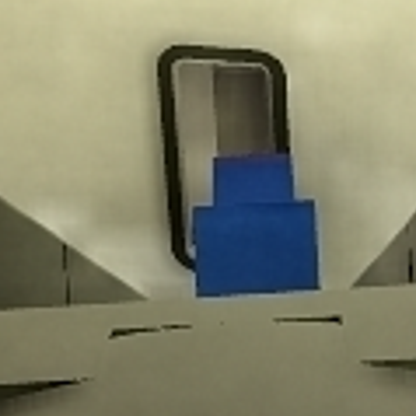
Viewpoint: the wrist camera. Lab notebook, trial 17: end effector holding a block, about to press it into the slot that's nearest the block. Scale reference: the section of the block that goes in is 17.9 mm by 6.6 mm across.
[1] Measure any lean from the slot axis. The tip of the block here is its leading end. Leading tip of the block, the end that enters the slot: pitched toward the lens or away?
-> Away
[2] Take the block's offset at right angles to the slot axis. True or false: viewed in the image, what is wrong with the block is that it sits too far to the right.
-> True
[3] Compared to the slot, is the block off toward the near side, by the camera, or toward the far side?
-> Toward the far side, 3 mm.
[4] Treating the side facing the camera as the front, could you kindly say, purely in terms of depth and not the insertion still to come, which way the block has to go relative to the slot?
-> Toward the front
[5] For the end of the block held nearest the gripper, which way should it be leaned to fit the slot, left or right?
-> left
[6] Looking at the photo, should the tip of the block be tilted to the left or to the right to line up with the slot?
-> To the right.
